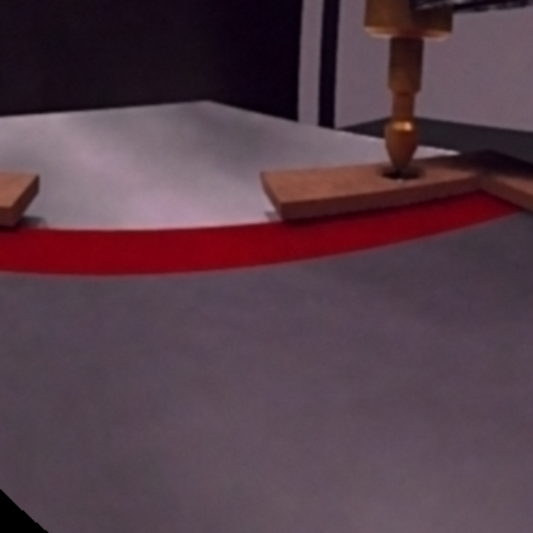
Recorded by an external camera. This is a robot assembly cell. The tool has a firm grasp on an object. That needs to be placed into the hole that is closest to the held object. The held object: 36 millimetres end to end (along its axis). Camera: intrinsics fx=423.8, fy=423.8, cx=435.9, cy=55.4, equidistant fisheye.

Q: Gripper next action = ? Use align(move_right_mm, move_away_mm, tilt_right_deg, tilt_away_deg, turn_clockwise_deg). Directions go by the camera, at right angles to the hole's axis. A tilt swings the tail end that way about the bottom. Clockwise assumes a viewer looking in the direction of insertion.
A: align(0.1, 0.0, 0, -1, 0)

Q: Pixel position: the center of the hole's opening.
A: [400, 172]

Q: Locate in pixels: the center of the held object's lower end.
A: [400, 168]

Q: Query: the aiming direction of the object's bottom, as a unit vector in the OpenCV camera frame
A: [-0.06, 1.00, 0.00]

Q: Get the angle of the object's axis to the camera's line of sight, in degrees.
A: 74 degrees

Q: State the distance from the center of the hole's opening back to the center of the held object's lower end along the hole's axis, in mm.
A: 0.9 mm

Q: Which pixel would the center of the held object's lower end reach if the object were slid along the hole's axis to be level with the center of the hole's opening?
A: [400, 172]
